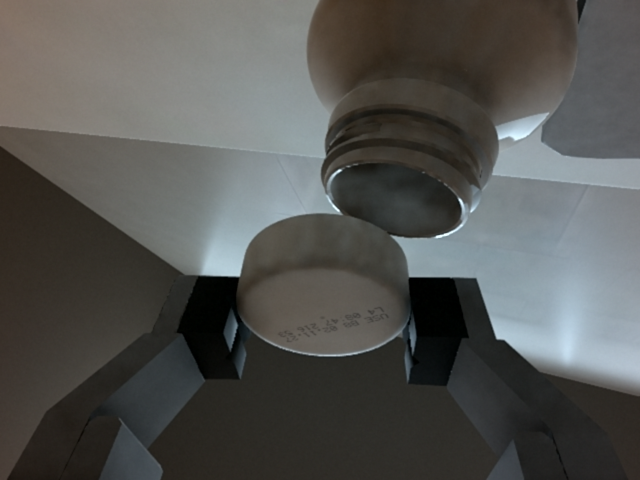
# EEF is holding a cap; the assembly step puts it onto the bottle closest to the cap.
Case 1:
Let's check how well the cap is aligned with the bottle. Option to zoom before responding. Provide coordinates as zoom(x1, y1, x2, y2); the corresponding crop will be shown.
zoom(240, 80, 620, 460)
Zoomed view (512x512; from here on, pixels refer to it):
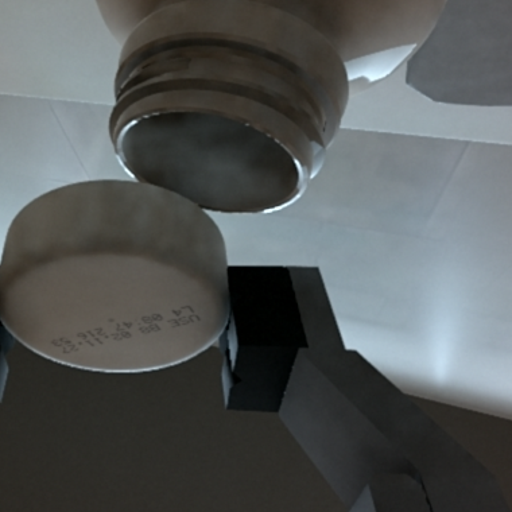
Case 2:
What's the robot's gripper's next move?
Tilt the cap's tail end 12 degrees to the left and 21 degrees away from the viewer, pivoting on its leading end. Shift the cap 10.7 mm to the right and 10.7 mm toward the viewer. Then push it straight on.
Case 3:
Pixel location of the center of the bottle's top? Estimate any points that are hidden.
(205, 168)
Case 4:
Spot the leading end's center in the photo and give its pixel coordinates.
(114, 257)
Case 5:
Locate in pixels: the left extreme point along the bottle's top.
(110, 141)
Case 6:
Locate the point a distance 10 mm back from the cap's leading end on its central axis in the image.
(111, 304)
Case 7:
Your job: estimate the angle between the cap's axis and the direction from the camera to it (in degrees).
52 degrees
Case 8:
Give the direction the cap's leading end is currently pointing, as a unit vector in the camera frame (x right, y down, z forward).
[0.06, -0.73, 0.68]
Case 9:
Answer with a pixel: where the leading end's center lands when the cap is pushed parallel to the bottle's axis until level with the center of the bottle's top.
(139, 179)
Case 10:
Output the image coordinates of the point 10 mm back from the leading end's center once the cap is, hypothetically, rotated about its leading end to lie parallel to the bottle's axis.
(97, 310)
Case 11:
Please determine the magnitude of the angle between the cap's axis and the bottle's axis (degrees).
24 degrees
